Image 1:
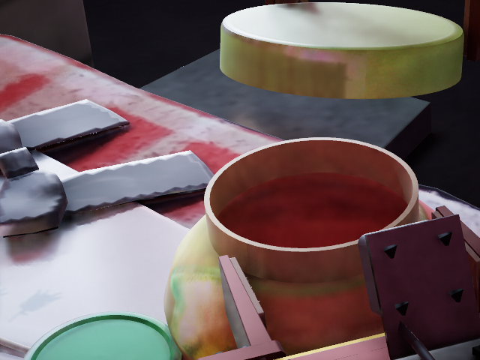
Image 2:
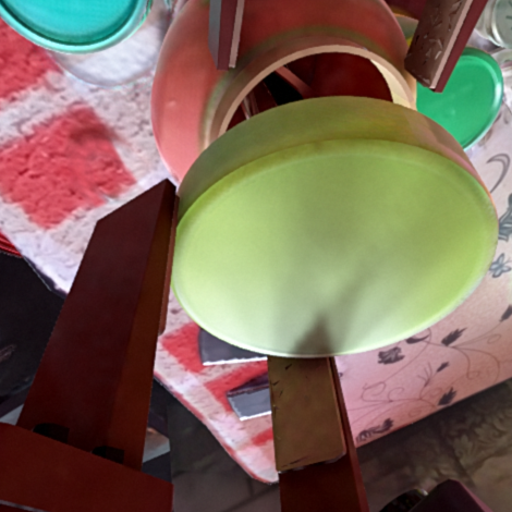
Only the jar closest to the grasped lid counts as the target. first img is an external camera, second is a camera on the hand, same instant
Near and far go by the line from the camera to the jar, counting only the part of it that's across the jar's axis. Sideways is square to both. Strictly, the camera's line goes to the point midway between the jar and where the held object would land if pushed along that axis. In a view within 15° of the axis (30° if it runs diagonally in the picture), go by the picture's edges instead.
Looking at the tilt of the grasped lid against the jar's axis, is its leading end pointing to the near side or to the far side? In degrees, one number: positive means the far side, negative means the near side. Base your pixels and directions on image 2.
-1

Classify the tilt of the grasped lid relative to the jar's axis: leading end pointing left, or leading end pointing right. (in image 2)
Right
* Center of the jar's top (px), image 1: (310, 190)
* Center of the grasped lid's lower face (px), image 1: (339, 68)
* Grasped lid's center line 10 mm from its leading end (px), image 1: (341, 40)
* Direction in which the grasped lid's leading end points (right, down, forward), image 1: [-0.02, 0.95, 0.31]
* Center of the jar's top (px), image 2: (319, 157)
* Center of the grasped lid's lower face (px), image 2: (321, 233)
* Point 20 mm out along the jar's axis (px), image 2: (339, 183)
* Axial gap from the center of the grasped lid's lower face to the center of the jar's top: 45 mm
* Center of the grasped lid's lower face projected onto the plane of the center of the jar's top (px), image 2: (280, 163)
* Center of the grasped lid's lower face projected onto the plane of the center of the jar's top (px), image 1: (345, 177)
